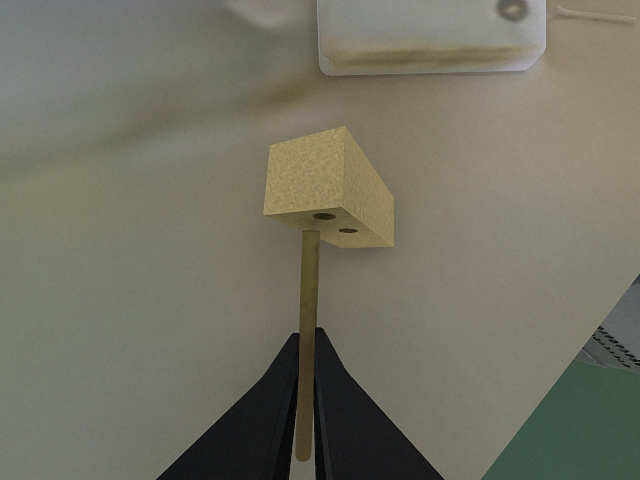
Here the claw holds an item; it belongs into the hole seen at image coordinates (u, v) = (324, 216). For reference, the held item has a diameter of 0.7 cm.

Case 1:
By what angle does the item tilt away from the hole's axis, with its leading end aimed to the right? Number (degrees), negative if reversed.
-1

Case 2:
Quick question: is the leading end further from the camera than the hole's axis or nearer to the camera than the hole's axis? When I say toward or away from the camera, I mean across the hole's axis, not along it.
Further

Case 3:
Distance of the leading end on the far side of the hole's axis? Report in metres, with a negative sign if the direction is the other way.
0.0087

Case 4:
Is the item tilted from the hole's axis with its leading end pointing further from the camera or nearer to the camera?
Nearer

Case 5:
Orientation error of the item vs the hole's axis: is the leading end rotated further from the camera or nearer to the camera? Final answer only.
Nearer

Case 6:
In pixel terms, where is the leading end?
(311, 230)

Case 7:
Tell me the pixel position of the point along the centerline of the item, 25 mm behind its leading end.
(309, 294)

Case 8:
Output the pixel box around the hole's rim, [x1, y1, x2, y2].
[312, 213, 336, 219]

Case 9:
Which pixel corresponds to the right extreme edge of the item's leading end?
(320, 231)

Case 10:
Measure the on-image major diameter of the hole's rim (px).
23

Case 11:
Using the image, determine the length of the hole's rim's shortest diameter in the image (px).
6

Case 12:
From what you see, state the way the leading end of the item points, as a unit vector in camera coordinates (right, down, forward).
[0.04, -0.99, -0.14]

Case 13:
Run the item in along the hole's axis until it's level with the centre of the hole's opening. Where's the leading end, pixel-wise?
(311, 222)

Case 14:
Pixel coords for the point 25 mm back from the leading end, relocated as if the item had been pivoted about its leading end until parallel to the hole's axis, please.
(307, 298)
